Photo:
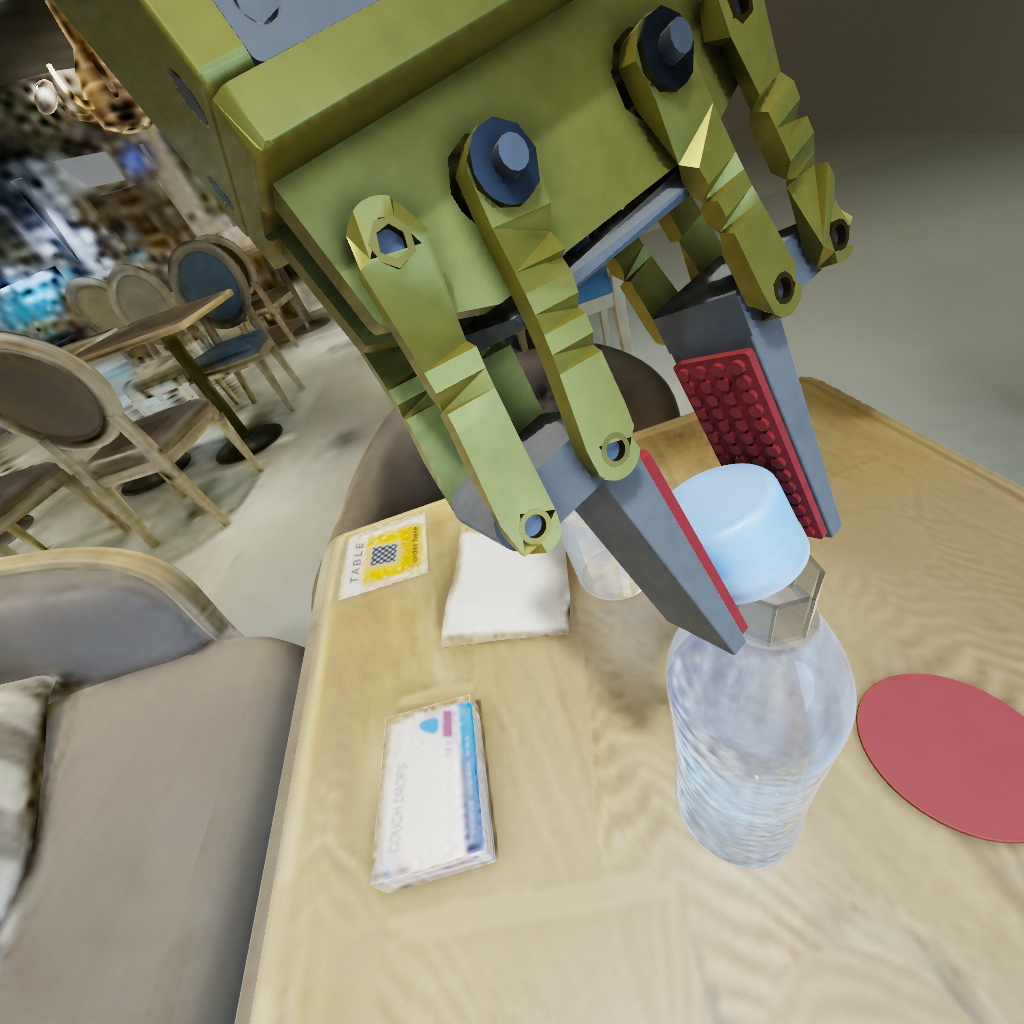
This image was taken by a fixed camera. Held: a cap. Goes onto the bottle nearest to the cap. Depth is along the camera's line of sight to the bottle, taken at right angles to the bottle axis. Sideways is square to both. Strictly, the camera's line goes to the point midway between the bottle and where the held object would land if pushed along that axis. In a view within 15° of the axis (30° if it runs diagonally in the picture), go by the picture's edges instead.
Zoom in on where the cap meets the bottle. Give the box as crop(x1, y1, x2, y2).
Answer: crop(600, 370, 920, 690)
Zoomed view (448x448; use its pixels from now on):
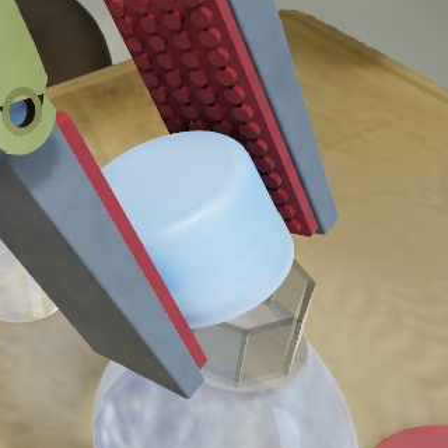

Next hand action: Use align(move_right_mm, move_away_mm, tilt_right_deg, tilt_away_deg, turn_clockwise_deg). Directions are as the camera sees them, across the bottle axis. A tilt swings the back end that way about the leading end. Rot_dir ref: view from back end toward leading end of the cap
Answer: align(6.6, 6.3, 24, -3, 0)

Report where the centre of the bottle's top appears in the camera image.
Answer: (237, 280)

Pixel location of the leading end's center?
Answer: (200, 268)

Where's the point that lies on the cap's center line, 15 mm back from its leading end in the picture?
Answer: (168, 211)

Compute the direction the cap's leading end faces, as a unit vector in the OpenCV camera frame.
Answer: [0.58, 0.74, 0.35]

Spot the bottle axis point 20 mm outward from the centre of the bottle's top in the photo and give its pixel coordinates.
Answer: (248, 209)

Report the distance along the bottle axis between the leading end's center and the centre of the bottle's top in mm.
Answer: 9.3 mm

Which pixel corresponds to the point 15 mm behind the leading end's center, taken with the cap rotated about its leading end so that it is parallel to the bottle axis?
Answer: (205, 212)

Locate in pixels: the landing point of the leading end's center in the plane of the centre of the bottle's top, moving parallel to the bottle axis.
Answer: (197, 298)
